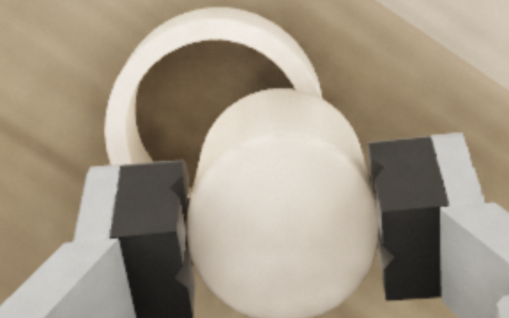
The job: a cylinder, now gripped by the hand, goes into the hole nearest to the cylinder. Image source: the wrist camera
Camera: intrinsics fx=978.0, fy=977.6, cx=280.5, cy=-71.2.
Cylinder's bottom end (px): [281, 167]
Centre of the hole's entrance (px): [215, 130]
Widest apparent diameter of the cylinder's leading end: 163 px
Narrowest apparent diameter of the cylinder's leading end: 158 px
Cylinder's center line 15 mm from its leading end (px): [282, 197]
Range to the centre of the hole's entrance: 18.1 cm
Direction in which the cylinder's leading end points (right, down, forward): [-0.01, -0.08, 1.00]
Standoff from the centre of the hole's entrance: 3.0 mm
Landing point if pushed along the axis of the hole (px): [281, 162]
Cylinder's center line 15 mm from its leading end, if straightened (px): [282, 196]

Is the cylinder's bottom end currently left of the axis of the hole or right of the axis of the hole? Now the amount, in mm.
Right, 12.4 mm

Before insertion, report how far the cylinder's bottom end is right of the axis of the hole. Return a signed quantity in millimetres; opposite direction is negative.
+12.4

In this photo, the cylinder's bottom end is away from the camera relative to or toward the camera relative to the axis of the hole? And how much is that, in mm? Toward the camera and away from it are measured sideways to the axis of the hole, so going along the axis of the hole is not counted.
Away, 5.1 mm

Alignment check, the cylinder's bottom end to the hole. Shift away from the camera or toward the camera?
Toward

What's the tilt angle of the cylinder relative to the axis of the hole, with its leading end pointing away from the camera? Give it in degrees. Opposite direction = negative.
-0.4
